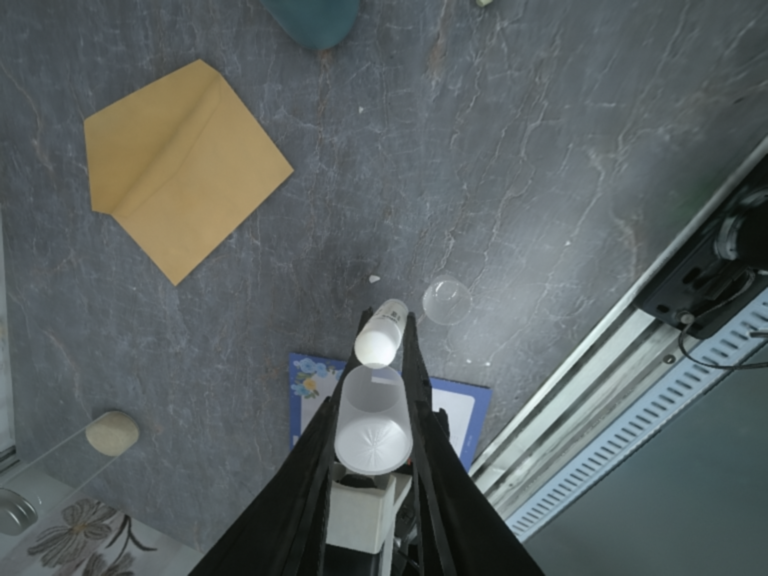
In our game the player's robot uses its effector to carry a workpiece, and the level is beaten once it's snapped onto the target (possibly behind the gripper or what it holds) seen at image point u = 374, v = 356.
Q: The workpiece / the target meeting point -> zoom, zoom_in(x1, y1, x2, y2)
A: zoom_in(320, 270, 530, 480)
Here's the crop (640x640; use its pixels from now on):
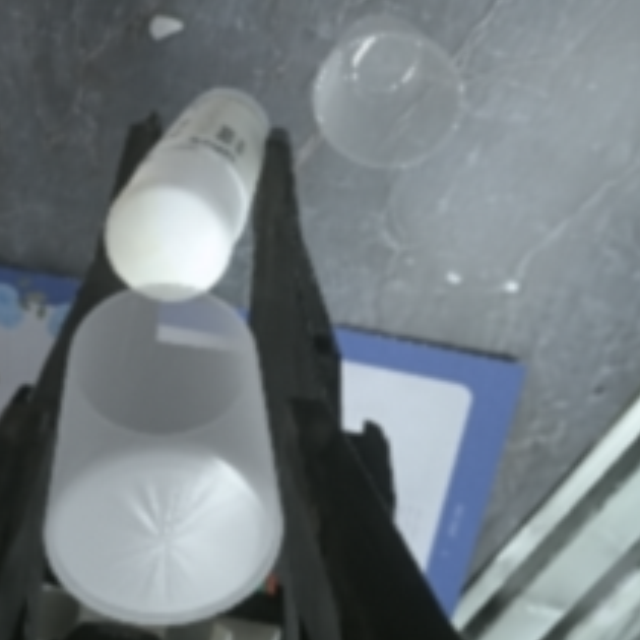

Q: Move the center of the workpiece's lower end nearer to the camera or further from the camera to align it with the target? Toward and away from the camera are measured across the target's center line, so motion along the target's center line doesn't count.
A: Further

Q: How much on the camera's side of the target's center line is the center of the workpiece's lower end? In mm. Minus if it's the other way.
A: 7

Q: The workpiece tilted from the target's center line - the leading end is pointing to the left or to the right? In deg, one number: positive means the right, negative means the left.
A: -10.9

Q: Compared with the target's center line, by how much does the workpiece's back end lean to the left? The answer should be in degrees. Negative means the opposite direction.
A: -10.9

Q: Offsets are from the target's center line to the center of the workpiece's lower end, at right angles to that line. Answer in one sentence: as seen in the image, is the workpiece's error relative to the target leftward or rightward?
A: Its error is rightward.

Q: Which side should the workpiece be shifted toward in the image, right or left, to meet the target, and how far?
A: Left, 4 mm

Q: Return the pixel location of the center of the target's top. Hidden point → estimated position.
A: [165, 262]

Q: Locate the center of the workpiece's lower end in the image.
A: [163, 363]

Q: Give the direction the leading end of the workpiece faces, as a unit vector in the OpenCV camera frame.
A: [-0.04, -0.32, 0.95]

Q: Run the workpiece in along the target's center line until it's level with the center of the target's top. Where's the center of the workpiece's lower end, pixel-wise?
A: [200, 237]
